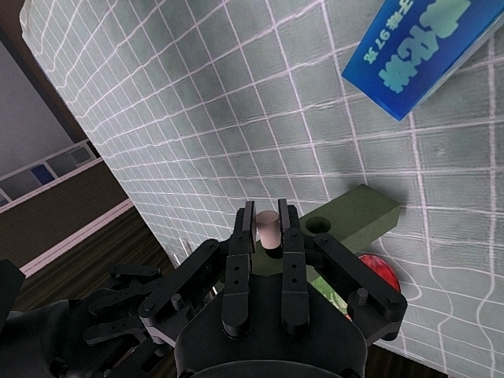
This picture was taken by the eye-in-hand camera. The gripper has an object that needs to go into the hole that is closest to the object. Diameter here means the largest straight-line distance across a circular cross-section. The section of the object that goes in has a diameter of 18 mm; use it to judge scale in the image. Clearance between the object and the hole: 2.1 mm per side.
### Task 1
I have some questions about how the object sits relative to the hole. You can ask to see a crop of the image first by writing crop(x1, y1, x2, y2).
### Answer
crop(200, 190, 300, 290)
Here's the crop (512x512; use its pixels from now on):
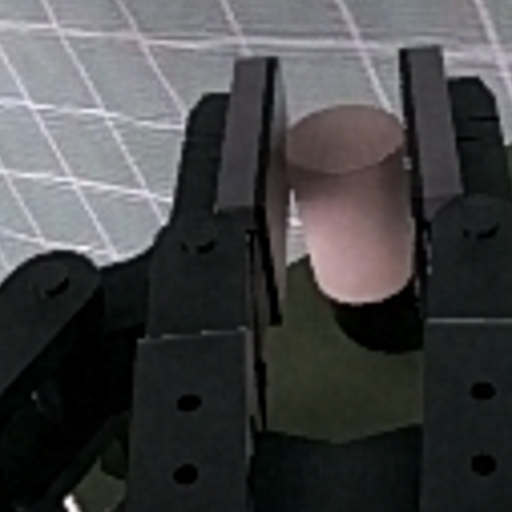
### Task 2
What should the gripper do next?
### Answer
Swing the object's tail end 10 degrees toward the camera, pivoting on its leading end. Move the object 4.9 mm right and 2.7 mm toward the camera. Then guide it straight in.
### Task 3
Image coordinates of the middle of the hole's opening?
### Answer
(398, 298)
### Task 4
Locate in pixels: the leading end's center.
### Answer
(364, 273)
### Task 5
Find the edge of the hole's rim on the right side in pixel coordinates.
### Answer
(466, 288)
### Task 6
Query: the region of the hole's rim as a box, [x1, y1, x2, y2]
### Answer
[331, 247, 467, 353]
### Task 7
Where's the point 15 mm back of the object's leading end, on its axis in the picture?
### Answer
(352, 198)
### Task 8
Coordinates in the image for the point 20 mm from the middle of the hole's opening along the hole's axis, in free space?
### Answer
(386, 212)
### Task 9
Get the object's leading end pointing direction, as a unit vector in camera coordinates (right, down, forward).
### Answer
[0.16, 0.89, 0.44]
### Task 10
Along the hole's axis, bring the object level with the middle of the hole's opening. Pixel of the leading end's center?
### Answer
(367, 289)
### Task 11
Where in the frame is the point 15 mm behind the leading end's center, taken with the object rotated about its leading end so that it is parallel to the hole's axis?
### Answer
(353, 208)
